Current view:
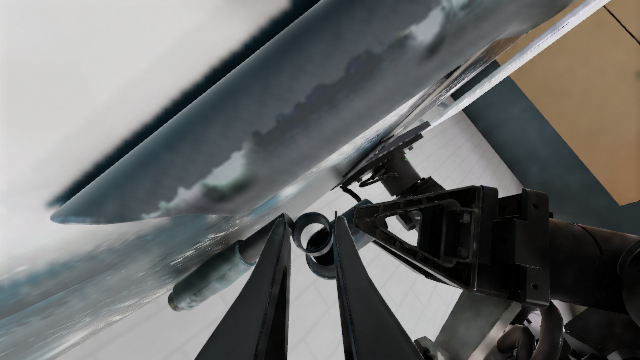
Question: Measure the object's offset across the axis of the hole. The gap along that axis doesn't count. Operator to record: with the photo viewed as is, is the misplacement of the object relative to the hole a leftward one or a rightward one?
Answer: Leftward

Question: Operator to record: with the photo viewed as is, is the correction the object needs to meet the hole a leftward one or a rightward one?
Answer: Rightward

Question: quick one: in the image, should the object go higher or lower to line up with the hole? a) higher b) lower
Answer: b

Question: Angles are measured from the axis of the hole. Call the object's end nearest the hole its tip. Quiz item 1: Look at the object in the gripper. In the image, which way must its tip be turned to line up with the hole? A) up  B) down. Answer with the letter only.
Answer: A

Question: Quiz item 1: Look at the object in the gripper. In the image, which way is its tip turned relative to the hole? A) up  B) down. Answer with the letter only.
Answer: B

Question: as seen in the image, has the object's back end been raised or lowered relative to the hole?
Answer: it's been raised.

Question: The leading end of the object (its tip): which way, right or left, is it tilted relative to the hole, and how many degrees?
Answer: Right, 5.9°

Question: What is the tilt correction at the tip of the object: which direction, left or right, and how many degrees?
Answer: Left, 5.9°
